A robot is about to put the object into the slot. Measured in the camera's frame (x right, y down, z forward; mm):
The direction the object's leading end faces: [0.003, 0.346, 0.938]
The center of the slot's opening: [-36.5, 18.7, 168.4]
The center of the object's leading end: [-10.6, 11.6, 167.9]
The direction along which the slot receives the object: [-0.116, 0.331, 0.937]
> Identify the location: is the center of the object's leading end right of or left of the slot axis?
Right

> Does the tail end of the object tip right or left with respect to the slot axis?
Left

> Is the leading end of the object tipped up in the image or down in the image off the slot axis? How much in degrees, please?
1 degree down

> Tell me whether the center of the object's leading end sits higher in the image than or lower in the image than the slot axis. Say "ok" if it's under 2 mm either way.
Higher
